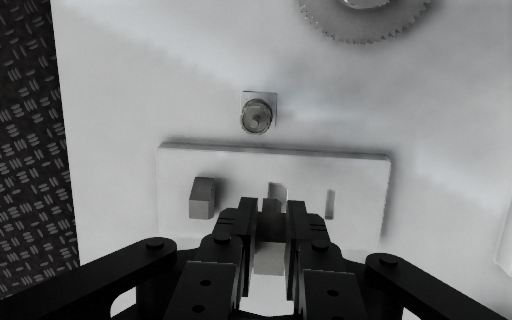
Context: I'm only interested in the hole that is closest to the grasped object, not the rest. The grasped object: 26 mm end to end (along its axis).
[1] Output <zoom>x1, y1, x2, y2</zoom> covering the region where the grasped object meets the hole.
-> <zoom>160, 140, 320, 300</zoom>
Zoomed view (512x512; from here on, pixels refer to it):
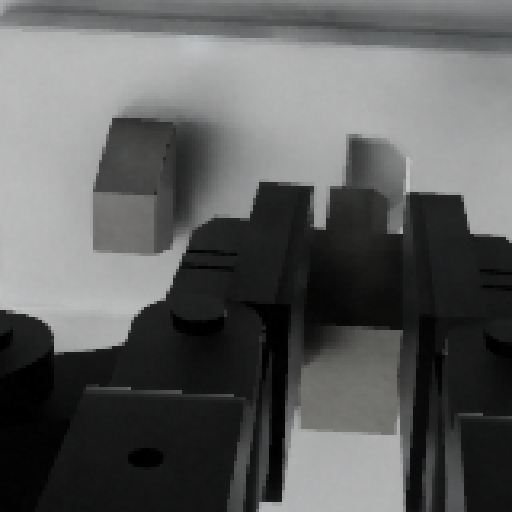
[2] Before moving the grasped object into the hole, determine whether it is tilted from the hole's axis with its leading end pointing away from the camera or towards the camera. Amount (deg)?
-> Towards, 21°
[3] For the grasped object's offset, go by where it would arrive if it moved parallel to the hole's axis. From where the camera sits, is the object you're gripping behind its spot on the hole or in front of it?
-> In front
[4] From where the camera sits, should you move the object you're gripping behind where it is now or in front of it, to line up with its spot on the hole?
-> Behind
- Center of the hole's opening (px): x=375, y=192
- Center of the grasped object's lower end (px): x=357, y=230
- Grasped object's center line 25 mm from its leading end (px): x=349, y=376
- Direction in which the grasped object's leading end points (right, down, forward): [0.07, -0.63, 0.78]
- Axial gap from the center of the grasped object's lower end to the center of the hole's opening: 25.4 mm
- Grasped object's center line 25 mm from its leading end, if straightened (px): x=351, y=320
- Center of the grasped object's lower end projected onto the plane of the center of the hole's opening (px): x=362, y=160
